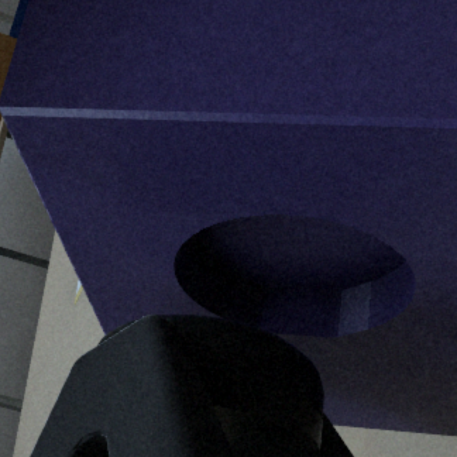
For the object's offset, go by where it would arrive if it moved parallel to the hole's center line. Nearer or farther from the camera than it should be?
farther
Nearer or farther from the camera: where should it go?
nearer
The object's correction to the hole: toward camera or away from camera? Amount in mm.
Toward camera, 2.5 mm.
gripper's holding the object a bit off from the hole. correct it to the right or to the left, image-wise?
to the right
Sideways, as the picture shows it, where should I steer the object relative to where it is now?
Further right
